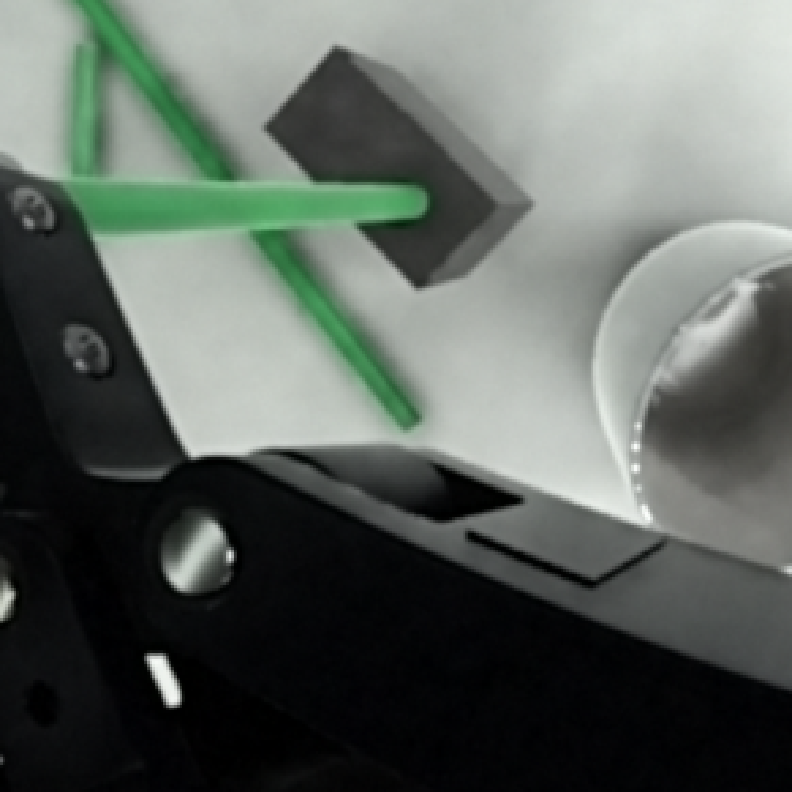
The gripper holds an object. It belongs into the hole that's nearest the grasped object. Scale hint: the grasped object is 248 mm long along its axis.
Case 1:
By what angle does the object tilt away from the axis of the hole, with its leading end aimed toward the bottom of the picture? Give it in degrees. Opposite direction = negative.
-1
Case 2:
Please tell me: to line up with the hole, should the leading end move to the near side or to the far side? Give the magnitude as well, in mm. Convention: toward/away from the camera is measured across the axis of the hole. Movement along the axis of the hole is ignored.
4.1 mm to the far side
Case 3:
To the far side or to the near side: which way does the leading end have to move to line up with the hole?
far side
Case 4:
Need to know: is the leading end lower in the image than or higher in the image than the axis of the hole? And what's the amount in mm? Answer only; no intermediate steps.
0.5 mm higher
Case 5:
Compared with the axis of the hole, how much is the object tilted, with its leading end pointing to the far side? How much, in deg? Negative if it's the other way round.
-1
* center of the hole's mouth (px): [400, 203]
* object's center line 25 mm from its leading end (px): [378, 203]
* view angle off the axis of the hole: 17°
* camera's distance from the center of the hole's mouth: 25.8 cm
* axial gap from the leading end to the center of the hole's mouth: 3.9 mm
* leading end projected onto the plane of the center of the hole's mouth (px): [416, 202]
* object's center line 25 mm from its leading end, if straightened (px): [380, 201]
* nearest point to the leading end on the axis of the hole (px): [396, 203]
